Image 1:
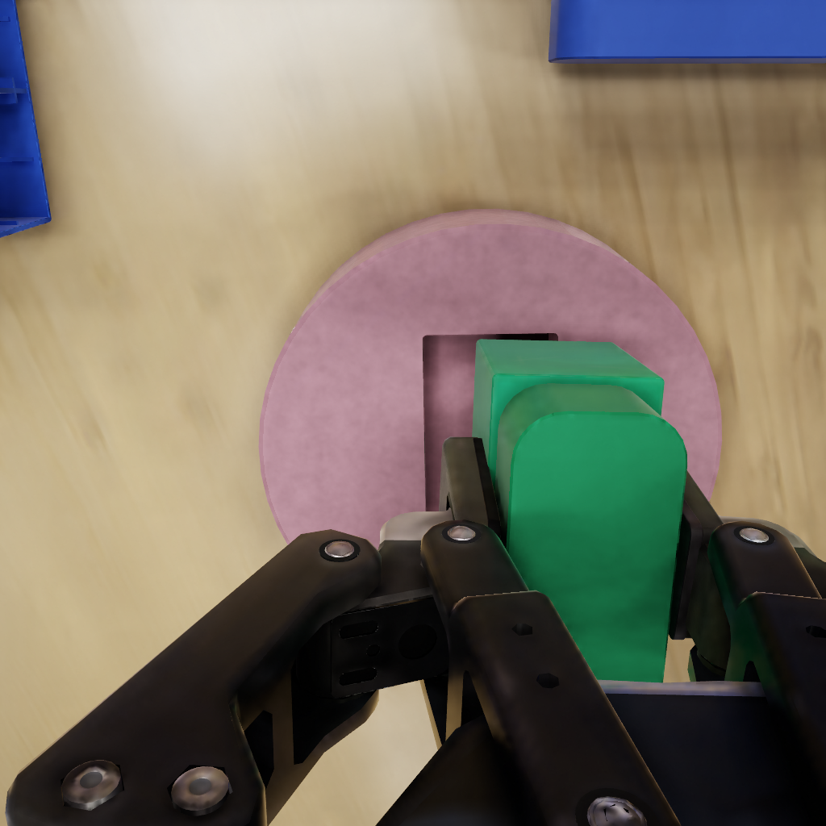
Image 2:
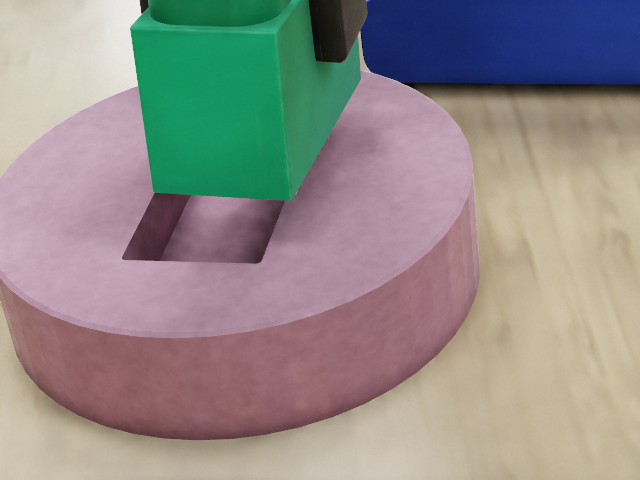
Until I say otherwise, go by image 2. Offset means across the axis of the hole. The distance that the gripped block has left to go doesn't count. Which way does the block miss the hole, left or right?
right
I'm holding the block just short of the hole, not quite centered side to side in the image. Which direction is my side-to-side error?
Rightward.
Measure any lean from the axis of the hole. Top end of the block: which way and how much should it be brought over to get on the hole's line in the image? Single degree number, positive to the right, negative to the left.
-3°
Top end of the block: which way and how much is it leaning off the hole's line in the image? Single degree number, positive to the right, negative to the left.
3°
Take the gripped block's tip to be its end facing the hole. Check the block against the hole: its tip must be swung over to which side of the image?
Right
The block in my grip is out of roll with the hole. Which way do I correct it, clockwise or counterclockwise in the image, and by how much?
Counterclockwise, by 3°.
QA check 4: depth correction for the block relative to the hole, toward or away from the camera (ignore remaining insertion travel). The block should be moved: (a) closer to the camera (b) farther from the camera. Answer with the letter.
b
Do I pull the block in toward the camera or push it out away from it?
Push it out away from the camera, 2.1 mm.
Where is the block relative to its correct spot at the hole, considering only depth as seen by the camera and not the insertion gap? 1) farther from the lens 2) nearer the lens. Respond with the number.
2
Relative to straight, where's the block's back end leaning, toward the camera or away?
It's leaning away from the camera.
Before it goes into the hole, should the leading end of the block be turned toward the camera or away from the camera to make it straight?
away
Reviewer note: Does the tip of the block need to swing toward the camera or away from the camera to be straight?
The tip needs to swing 5° away from the camera.
